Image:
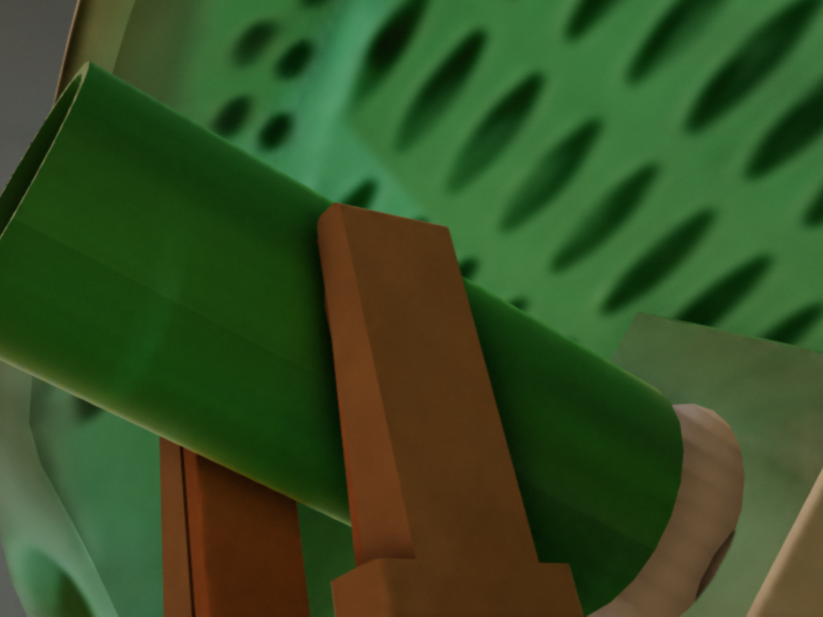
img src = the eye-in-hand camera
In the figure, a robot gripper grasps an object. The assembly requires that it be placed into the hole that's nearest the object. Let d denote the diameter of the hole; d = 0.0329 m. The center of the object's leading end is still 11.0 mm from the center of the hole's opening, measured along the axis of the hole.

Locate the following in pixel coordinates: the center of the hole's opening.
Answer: (641, 520)
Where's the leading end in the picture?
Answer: (591, 497)
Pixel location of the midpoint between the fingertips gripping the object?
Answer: (292, 309)
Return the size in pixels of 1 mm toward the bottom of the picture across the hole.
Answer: 8.0
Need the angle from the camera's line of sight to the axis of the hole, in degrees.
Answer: 54
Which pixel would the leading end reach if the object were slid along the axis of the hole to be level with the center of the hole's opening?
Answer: (657, 536)
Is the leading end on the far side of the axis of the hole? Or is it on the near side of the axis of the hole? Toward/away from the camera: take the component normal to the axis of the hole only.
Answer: near side
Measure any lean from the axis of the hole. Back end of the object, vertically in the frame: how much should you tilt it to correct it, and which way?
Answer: 3°, up
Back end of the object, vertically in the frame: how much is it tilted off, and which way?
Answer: 3°, down
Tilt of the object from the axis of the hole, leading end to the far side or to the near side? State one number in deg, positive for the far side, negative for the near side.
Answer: 0
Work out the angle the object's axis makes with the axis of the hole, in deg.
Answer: 3
